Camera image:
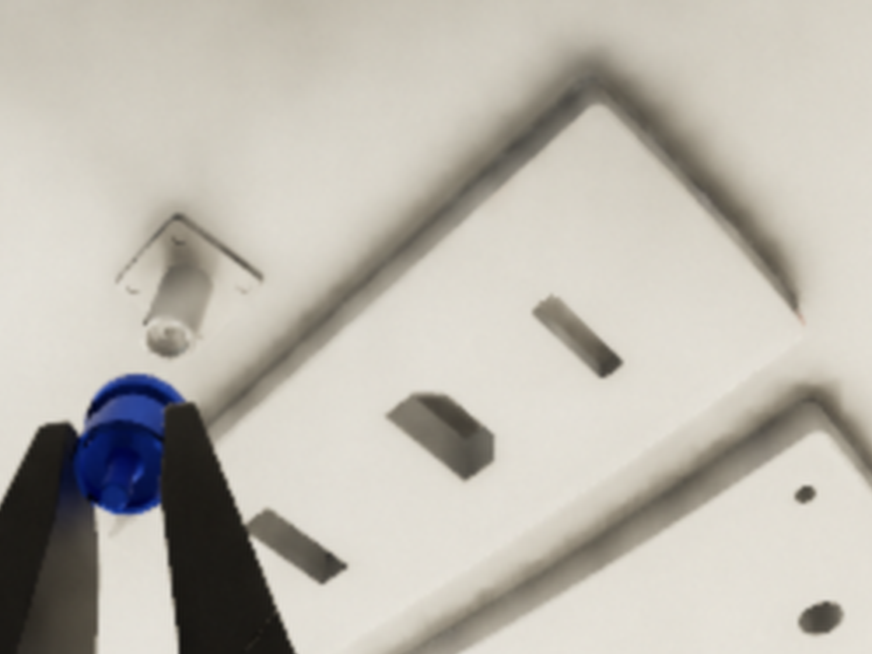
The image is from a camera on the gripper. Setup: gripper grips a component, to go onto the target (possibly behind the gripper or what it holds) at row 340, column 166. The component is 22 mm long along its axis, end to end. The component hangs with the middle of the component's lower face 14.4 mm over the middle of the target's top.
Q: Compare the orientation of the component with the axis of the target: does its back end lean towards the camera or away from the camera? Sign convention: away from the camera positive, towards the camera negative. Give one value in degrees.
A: -16.0

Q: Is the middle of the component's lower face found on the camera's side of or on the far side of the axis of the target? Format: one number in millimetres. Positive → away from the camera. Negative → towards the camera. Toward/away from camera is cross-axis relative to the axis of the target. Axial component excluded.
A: 4

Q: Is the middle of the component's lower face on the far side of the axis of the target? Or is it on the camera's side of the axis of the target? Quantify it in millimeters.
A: far side, 4 mm
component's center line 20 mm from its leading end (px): (116,488)
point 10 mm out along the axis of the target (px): (151,381)
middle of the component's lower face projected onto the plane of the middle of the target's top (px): (162,361)
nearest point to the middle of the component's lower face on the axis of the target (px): (144,400)
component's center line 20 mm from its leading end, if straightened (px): (102,521)
